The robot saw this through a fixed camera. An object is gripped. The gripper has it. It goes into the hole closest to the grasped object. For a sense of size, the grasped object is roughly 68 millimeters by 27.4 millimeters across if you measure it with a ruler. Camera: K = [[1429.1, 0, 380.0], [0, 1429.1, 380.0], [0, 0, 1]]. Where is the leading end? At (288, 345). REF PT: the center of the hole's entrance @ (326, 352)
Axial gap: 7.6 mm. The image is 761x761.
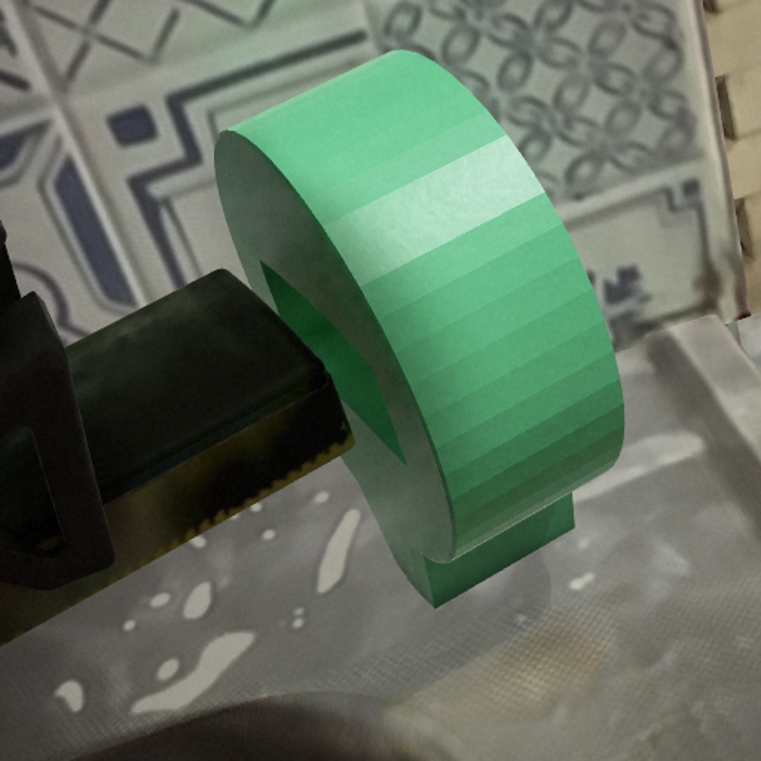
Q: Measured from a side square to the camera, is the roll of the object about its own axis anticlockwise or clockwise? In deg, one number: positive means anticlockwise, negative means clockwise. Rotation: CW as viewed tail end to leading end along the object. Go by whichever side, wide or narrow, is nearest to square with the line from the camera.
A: -32.0
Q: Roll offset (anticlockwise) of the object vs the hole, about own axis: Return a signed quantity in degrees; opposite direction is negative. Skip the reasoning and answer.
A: -0.2
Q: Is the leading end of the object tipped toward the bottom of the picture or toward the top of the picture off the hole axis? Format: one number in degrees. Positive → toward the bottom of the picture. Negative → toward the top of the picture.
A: -0.7
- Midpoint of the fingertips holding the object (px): (59, 493)
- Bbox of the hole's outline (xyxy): [254, 250, 407, 467]
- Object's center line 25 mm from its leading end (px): (202, 391)
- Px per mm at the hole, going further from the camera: 0.8
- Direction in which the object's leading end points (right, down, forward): [0.85, -0.47, 0.24]
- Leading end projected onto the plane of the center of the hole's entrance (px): (314, 331)
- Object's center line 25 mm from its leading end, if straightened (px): (201, 390)
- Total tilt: 1.0°
